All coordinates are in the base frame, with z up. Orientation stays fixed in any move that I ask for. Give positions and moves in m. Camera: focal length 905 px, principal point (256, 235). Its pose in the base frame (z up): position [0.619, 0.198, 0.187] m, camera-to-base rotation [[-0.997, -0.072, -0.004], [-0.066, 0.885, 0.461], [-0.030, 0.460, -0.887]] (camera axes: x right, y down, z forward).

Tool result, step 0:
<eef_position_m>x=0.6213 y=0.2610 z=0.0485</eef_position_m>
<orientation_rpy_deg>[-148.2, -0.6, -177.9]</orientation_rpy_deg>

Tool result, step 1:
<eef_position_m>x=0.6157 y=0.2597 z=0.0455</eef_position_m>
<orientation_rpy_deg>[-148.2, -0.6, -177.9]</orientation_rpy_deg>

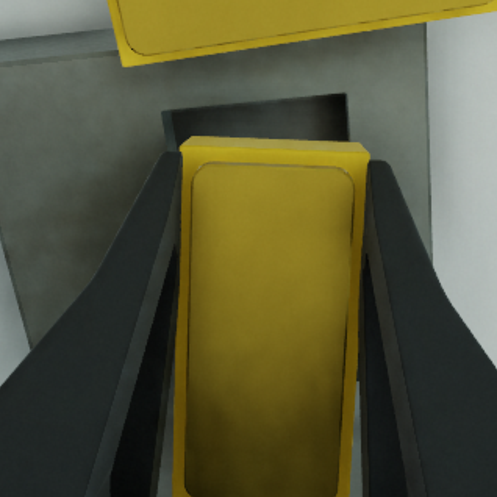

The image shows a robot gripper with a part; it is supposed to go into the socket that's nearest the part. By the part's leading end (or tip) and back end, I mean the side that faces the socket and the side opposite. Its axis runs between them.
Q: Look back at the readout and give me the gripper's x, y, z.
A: x=0.6157 y=0.2597 z=0.0455
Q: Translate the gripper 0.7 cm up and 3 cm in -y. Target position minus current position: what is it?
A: x=0.0000 y=-0.0300 z=0.0070
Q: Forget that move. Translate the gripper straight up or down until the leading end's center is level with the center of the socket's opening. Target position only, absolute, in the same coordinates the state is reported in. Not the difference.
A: x=0.6157 y=0.2597 z=0.0260
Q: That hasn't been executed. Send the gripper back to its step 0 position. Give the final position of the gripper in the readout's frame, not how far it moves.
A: x=0.6213 y=0.2610 z=0.0485
